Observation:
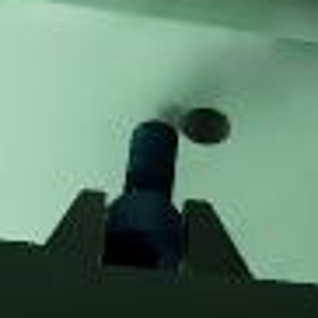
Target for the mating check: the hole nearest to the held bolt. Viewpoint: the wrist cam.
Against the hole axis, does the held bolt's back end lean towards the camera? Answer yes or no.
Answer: Yes
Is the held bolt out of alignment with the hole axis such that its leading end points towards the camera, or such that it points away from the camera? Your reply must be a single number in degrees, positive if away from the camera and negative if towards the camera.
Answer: 4
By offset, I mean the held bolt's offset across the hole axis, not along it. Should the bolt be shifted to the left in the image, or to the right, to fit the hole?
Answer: It should be shifted to the right.
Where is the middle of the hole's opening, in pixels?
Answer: x=206, y=127
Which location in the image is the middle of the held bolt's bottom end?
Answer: x=155, y=135
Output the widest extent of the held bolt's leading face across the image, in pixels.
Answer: 48 px
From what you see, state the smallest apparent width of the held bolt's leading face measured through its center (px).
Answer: 36 px
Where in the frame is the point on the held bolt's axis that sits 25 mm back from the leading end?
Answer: x=139, y=243
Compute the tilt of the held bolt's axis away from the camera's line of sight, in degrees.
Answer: 41°
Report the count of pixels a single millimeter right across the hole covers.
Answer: 5.6
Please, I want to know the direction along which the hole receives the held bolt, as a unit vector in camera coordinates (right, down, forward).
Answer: [0.11, -0.54, 0.83]
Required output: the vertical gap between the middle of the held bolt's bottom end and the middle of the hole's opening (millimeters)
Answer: 4.0 mm
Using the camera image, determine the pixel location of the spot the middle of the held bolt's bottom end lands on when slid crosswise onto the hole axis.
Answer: x=204, y=143
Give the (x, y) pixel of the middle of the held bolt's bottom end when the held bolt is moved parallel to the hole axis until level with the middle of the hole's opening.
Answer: x=157, y=119
